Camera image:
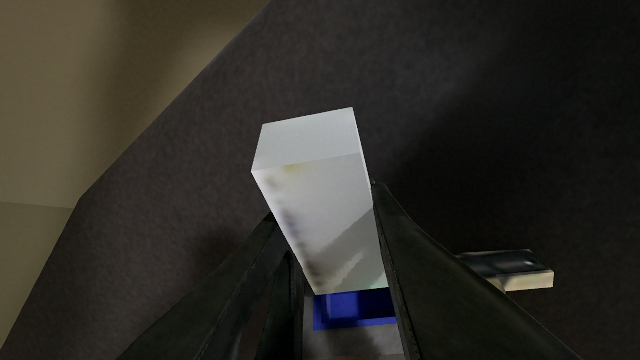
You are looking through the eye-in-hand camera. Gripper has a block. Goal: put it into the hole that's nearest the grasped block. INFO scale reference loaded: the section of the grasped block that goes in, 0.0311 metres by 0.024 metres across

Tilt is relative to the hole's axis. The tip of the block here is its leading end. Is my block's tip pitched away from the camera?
Yes.
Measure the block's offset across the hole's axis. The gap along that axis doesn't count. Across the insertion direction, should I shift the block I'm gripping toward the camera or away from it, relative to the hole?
I should shift it toward the camera.
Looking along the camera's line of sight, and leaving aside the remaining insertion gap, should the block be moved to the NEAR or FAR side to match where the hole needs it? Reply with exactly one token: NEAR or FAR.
NEAR
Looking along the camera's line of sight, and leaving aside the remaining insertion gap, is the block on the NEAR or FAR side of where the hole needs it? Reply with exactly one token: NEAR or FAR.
FAR
